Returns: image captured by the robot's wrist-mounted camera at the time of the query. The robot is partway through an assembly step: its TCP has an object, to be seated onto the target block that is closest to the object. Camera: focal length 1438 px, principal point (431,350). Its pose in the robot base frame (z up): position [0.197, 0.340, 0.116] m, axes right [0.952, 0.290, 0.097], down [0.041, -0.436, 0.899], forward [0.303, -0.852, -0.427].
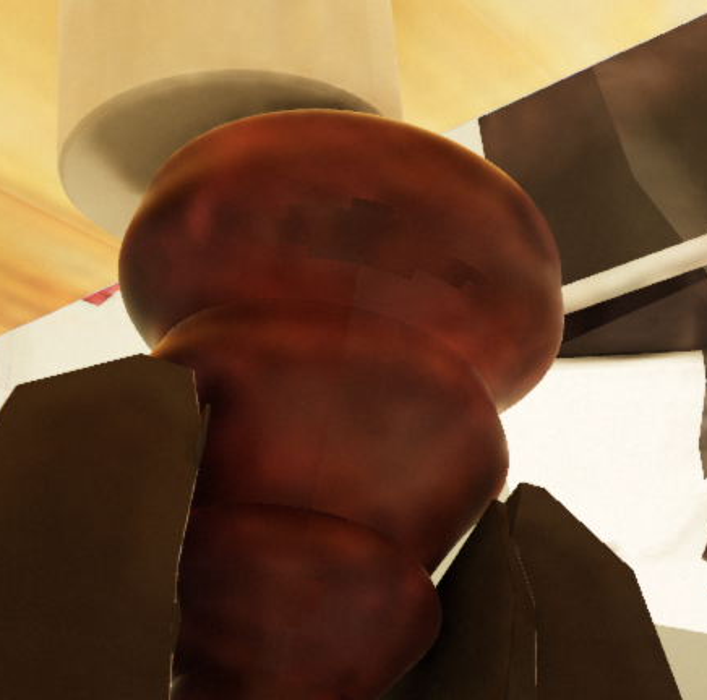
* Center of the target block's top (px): (235,180)
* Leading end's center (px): (356,224)
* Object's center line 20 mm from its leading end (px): (314,450)
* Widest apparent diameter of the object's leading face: 389 px
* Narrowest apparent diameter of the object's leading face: 226 px
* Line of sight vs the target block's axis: 57 degrees
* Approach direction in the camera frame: [-0.10, -0.90, 0.43]
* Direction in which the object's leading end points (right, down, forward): [0.12, -0.85, 0.52]
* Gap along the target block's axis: 7 mm
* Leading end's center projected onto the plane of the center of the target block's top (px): (349,145)

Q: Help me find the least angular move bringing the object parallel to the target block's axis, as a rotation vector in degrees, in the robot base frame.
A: [2, 14, 0]

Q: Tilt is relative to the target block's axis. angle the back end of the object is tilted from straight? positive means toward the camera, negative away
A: +6°

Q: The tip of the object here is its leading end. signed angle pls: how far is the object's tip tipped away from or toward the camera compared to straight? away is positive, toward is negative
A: +6°

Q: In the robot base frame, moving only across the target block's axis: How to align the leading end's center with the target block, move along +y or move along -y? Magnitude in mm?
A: 6 mm -y

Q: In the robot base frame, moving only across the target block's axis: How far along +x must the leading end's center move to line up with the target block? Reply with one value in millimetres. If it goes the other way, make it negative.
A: -8

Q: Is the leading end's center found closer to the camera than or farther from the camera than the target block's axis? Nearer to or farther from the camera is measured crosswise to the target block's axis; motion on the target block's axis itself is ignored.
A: Closer

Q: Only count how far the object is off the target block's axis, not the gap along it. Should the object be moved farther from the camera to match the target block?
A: Yes

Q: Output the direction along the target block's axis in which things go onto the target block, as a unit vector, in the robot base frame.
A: [0.00, 0.00, -1.00]

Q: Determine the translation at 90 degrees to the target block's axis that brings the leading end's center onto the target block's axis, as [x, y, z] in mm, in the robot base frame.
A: [-8.1, -6.4, 0.0]
